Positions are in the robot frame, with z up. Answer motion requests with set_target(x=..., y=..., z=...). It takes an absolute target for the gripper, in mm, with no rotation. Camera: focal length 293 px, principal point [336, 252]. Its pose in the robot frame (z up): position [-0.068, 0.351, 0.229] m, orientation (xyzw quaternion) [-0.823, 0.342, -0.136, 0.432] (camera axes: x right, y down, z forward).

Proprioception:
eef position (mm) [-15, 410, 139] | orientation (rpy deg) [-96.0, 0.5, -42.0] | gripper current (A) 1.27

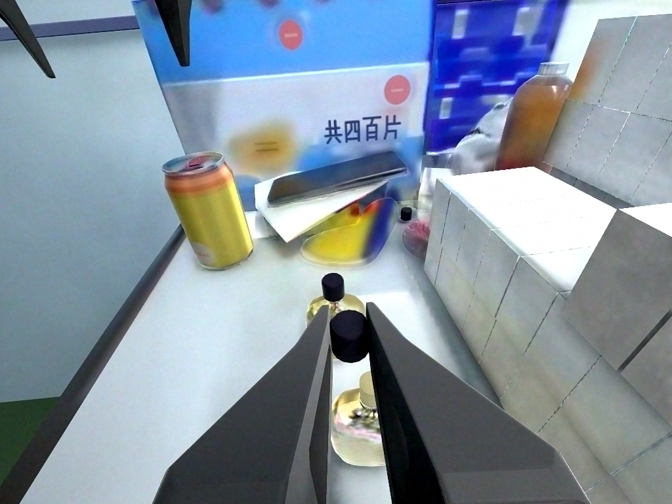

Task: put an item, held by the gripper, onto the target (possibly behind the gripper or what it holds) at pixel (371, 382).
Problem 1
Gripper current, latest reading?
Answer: 1.27 A
